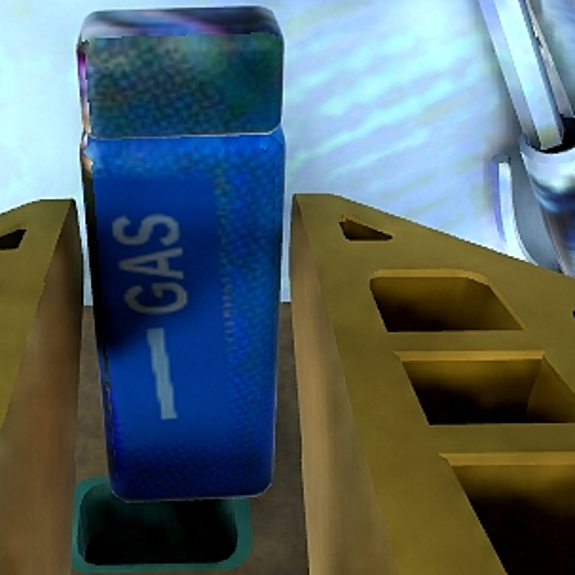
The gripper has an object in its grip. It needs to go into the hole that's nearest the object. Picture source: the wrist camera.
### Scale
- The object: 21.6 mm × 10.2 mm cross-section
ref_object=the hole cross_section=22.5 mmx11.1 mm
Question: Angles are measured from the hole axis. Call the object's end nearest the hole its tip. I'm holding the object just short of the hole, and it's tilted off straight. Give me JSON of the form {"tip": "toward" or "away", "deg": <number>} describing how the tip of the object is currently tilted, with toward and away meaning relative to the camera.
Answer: {"tip": "toward", "deg": 6}

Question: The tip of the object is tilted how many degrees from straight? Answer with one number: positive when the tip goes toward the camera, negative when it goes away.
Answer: +6°

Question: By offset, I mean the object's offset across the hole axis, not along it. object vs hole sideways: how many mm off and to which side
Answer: 4.7 mm, right

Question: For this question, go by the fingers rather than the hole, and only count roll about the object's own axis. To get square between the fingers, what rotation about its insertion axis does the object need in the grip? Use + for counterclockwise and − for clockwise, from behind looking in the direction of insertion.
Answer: -2°

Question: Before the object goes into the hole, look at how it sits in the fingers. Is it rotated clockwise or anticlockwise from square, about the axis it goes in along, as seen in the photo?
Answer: It's rotated anticlockwise from square.
